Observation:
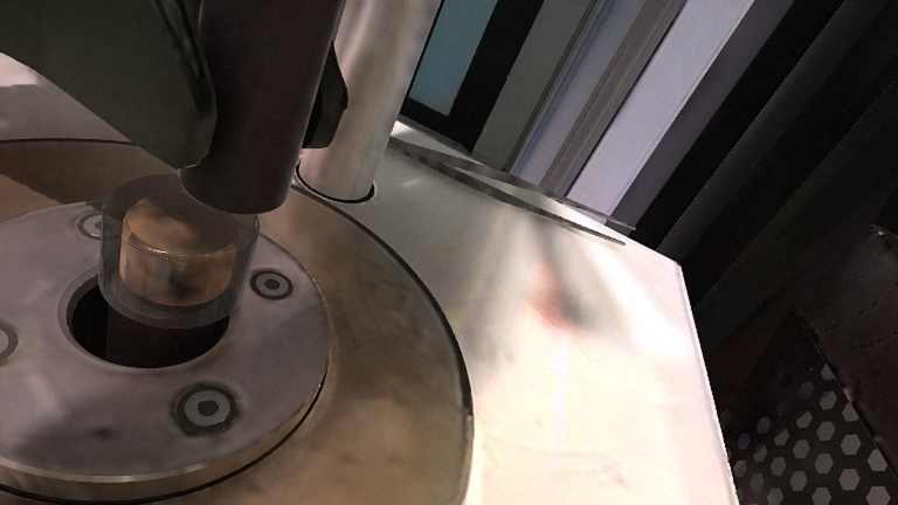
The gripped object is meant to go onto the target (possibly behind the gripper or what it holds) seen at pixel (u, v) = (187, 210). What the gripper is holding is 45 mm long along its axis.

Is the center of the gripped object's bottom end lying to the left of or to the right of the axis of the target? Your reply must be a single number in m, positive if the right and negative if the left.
0.007
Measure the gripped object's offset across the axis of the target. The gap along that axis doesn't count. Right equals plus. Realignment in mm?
-7 mm
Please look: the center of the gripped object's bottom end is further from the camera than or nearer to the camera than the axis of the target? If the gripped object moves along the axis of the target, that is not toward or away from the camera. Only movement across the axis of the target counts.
Further
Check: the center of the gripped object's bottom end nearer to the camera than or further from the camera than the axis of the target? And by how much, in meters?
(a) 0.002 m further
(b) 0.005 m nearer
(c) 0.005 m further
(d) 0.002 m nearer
a
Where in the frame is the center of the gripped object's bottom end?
[234, 185]
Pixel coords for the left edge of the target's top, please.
[105, 195]
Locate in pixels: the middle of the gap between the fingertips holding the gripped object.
[284, 85]
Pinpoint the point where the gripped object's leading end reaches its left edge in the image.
[177, 173]
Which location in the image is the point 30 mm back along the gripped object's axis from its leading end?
[270, 14]
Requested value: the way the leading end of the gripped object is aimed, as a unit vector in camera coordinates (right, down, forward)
[-0.39, 0.75, 0.54]
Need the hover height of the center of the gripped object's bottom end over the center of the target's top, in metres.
0.006 m
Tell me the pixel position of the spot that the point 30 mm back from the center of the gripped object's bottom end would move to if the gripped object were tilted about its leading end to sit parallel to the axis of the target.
[269, 13]
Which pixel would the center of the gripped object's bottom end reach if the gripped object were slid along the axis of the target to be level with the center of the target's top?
[229, 211]
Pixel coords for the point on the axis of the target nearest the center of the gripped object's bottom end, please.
[191, 182]
